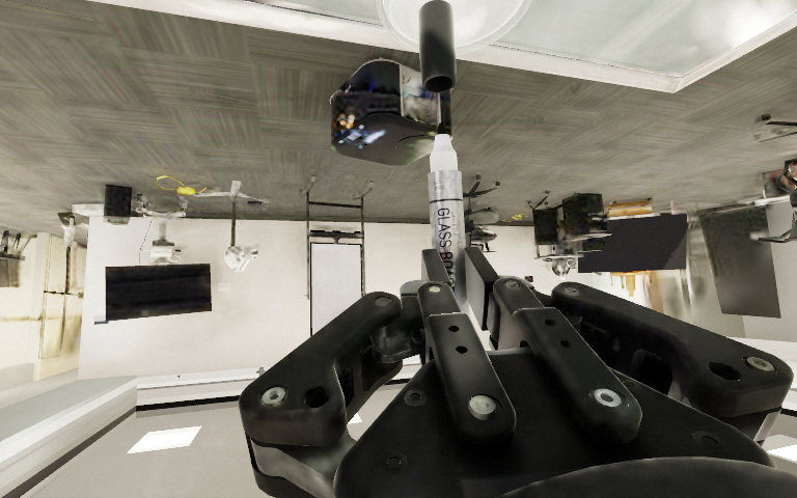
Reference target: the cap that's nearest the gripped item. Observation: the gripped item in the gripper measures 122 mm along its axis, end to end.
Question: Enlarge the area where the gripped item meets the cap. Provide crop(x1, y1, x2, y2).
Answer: crop(360, 40, 510, 190)
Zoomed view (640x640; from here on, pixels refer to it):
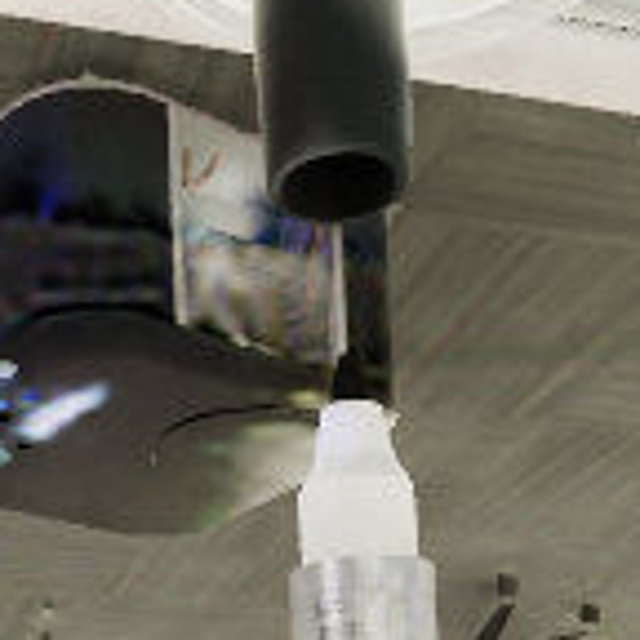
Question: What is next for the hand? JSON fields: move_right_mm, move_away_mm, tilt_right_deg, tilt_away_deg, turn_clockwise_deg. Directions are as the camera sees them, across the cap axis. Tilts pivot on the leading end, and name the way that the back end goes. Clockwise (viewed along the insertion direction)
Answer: {"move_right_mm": 0.0, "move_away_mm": 1.7, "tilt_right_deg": 0, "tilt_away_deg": -6, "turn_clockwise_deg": 0}
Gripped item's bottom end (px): [347, 352]
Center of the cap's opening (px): [338, 187]
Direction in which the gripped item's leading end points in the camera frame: [-0.06, -1.00, 0.03]
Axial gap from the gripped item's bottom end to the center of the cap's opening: 20 mm
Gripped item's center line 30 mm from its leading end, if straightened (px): [361, 617]
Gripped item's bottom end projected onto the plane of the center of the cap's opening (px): [337, 179]
